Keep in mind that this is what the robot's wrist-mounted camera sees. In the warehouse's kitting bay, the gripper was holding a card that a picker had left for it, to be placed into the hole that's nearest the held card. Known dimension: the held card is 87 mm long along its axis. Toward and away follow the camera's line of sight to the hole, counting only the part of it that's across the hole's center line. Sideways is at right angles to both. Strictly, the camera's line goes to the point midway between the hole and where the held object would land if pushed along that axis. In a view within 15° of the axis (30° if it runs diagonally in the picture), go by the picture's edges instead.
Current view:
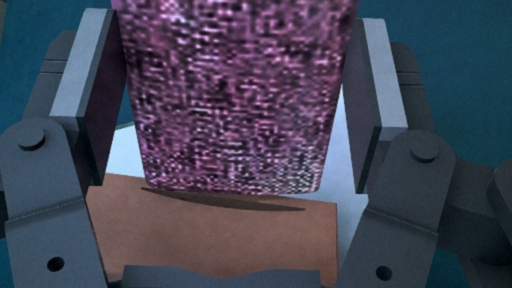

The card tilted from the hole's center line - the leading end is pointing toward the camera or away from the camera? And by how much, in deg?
Toward, 6°

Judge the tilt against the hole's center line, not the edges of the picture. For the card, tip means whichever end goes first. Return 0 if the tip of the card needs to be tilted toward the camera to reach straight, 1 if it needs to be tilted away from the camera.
1
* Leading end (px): (232, 191)

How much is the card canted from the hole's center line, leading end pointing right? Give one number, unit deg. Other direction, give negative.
15

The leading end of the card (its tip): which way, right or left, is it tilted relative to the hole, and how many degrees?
Right, 15°
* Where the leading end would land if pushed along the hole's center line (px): (226, 203)
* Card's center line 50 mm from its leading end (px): (233, 86)
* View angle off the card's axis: 34°
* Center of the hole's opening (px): (225, 202)
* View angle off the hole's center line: 23°
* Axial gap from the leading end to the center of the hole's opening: 11 mm
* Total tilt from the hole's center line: 16°
